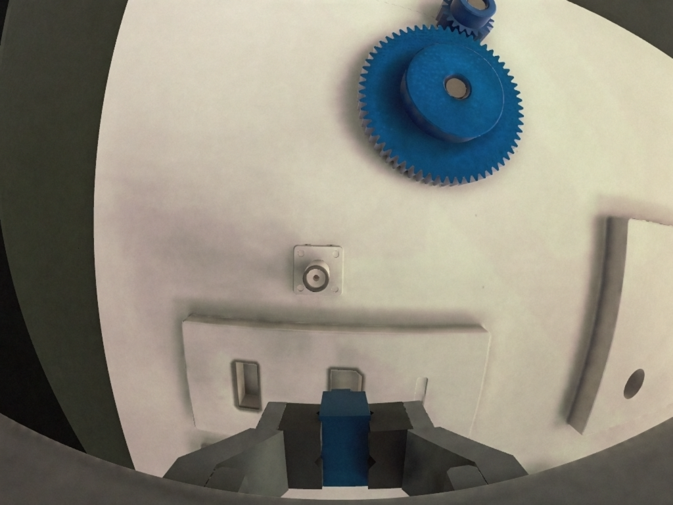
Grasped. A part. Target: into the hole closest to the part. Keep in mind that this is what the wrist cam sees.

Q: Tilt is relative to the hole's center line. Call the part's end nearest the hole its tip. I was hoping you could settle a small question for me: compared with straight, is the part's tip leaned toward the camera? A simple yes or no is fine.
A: No

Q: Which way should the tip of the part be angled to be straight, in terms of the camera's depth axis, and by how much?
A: Toward the camera, 10.2°

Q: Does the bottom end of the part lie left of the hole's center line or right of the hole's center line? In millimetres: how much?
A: left, 0.6 mm

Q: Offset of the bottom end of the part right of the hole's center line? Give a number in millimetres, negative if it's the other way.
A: -0.6

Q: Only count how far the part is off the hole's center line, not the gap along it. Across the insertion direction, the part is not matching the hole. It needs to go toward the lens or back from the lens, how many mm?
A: Back from the lens, 4.4 mm.

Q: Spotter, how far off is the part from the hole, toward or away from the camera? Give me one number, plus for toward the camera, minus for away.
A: +4.4 mm
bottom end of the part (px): x=344, y=412
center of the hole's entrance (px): x=345, y=393
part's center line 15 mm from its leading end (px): x=345, y=434
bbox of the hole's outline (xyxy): [329, 370, 361, 415]
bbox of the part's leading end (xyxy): [331, 388, 357, 435]
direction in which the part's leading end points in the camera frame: [0.01, 0.07, 1.00]
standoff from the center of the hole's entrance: 19.4 mm
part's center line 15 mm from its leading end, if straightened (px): x=345, y=442
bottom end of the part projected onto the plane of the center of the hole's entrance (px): x=343, y=383
